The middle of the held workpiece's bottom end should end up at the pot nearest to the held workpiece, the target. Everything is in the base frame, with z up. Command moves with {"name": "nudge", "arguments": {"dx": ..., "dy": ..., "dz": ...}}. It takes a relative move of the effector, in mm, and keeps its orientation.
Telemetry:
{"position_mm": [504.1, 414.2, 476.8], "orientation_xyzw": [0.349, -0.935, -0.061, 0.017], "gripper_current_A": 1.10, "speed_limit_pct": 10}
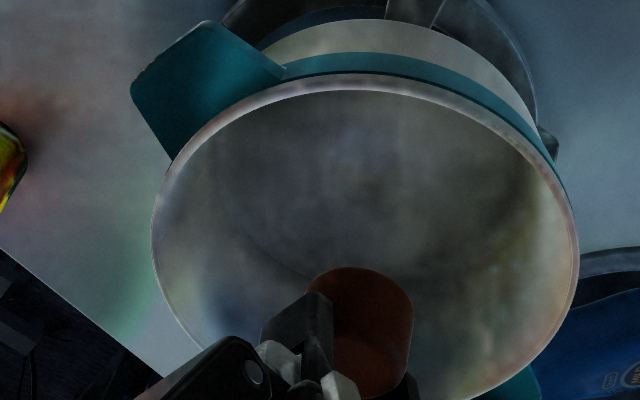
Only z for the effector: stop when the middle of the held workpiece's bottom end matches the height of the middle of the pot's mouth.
{"name": "nudge", "arguments": {"dx": 0.0, "dy": 0.0, "dz": -9.8}}
